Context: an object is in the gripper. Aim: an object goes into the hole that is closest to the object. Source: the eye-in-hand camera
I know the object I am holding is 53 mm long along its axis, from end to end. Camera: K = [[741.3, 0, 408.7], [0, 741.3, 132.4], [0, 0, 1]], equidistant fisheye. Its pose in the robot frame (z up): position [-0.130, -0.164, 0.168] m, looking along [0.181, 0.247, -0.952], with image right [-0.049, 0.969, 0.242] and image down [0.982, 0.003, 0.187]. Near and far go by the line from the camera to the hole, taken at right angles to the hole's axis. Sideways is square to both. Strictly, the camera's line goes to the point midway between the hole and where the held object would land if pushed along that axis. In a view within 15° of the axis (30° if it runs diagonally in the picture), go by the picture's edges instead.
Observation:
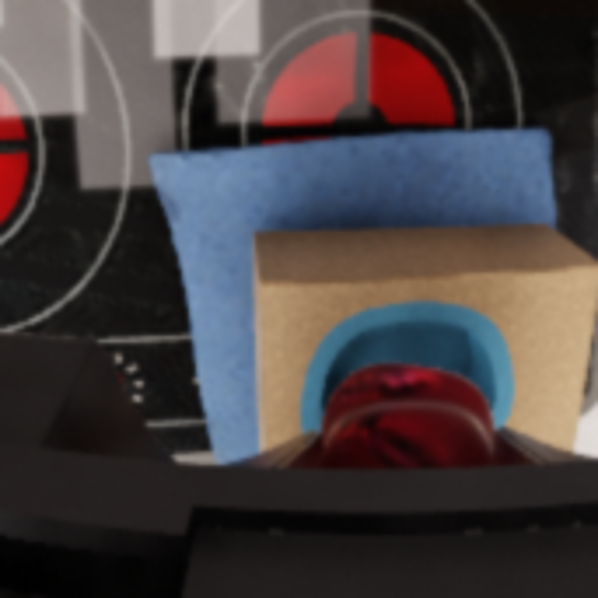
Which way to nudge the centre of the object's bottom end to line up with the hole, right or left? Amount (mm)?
right, 3.3 mm
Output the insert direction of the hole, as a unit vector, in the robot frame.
[0.00, 0.00, -1.00]
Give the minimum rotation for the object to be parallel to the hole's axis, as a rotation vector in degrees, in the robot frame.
[-13, -6, 0]
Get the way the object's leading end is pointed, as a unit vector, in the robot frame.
[-0.11, 0.23, -0.97]
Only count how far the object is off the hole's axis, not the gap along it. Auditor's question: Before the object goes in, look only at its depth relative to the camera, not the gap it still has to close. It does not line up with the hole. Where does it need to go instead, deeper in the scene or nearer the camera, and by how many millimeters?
Nearer the camera, 2.1 mm
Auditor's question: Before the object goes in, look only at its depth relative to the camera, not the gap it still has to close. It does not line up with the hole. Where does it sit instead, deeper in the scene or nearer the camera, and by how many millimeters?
Deeper in the scene, 2.1 mm
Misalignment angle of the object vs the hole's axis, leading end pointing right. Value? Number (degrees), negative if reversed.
+15
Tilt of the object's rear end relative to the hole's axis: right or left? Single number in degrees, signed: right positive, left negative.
-15
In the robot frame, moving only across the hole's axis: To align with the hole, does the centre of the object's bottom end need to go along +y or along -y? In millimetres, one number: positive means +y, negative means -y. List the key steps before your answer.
Move right ≈ 3.3 mm, along [-0.40, 0.92, 0.00]
Move to the far side ≈ -2.1 mm, along [0.92, 0.40, 0.00]
y: 3.3 × 0.92 + -2.1 × 0.4 = 2.2 mm
Answer: +2.2
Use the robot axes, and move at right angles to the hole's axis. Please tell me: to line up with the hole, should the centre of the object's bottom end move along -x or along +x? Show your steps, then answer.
Move right ≈ 3.3 mm, along [-0.40, 0.92, 0.00]
Move to the far side ≈ -2.1 mm, along [0.92, 0.40, 0.00]
x: 3.3 × -0.4 + -2.1 × 0.92 = -3.3 mm
Answer: -x
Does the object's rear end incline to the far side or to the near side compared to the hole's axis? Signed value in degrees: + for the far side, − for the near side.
+1
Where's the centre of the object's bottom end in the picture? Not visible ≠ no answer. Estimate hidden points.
(405, 424)
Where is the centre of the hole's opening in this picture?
(409, 399)
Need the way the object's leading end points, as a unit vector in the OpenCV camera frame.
[-0.01, -0.29, 0.96]
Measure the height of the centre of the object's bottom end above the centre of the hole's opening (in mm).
5.6 mm
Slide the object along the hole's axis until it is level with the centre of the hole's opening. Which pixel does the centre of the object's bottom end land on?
(399, 411)
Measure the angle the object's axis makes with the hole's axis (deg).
15°
